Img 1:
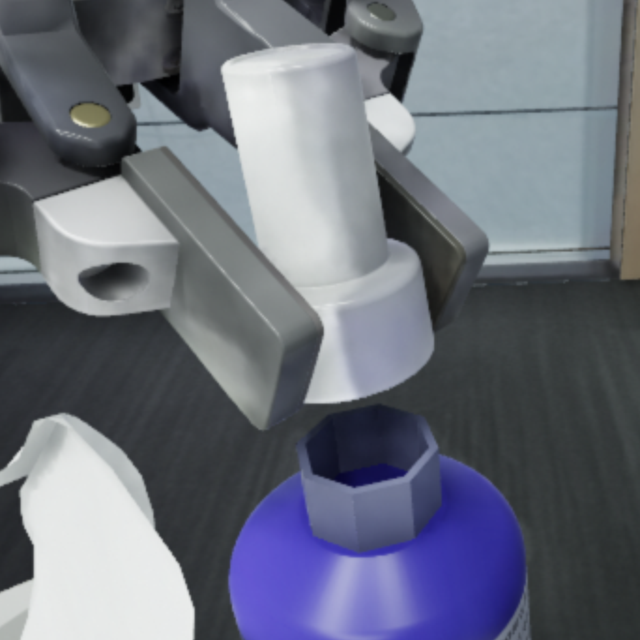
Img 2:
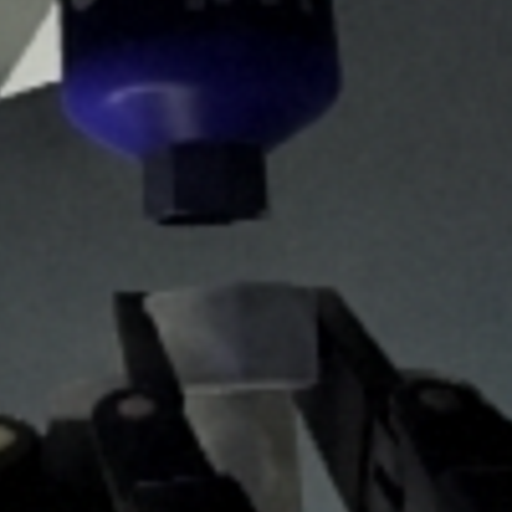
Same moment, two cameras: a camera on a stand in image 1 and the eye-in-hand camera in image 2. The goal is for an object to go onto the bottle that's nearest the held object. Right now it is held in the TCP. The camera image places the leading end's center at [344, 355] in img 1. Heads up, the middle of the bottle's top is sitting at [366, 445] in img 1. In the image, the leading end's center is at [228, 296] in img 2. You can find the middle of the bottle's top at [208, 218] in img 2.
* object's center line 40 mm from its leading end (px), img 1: [297, 101]
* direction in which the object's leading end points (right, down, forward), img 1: [0.10, 0.90, 0.43]
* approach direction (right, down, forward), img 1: [0.03, 0.88, 0.48]
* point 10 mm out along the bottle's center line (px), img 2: [211, 274]
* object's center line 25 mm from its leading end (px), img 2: [240, 450]
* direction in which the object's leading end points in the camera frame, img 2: [-0.04, -0.96, 0.29]
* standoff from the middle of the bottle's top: 14 mm
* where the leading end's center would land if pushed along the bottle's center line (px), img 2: [222, 213]
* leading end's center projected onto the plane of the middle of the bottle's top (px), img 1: [353, 428]
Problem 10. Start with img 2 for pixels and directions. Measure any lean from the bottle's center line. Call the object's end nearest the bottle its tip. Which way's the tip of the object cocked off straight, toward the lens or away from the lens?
Away
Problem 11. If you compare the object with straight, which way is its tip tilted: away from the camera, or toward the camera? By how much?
Away from the camera, 5 degrees
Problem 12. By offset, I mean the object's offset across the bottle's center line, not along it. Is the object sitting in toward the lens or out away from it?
in
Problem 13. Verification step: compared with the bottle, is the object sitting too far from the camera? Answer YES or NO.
NO
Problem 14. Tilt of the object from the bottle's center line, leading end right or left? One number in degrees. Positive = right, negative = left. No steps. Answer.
-1
